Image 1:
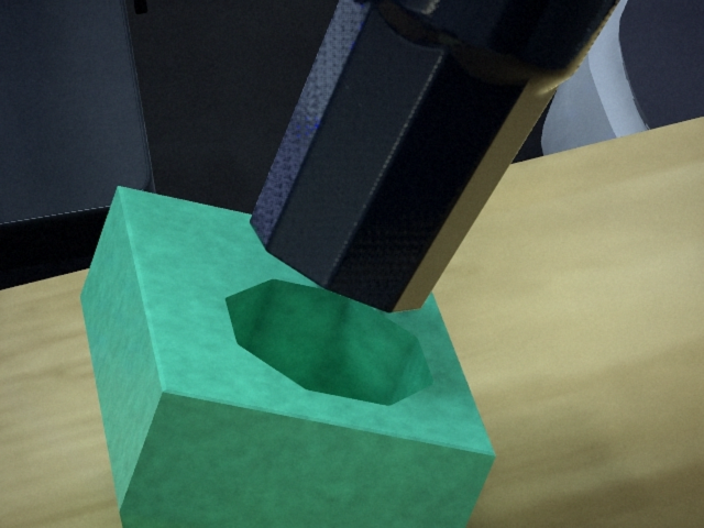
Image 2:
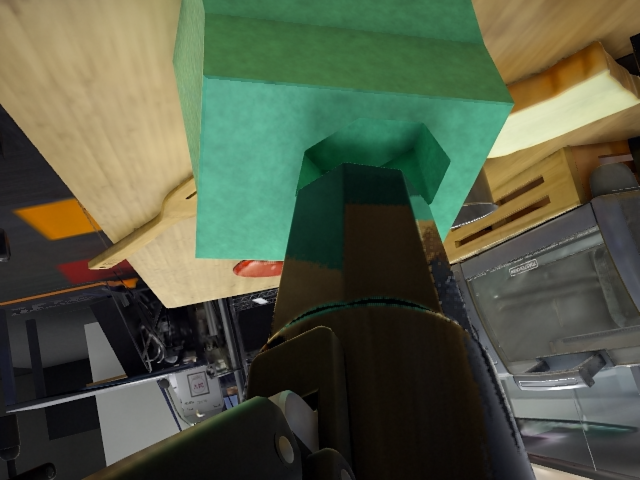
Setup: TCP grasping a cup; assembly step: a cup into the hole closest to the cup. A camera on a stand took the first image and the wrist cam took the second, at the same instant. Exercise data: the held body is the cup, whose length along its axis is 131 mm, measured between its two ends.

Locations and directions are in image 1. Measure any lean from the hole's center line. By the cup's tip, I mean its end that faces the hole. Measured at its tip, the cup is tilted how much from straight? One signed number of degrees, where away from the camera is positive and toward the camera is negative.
-11°
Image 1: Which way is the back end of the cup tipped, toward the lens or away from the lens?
Away from the lens
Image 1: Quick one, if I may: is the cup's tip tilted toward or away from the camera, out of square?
Toward
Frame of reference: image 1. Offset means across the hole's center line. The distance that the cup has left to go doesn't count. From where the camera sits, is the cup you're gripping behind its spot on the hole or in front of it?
Behind
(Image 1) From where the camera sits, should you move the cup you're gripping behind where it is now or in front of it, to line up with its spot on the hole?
In front
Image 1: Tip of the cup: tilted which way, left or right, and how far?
6° to the left
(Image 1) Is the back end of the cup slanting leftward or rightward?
It slants rightward.
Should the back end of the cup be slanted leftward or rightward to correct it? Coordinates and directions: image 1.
It should be slanted leftward.
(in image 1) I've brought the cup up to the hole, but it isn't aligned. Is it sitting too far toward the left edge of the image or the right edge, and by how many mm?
The left edge, 6.3 mm
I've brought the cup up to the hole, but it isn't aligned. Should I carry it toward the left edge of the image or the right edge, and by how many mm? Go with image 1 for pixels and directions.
The right edge, 6.3 mm
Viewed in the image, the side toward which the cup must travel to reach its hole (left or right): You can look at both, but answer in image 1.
Right
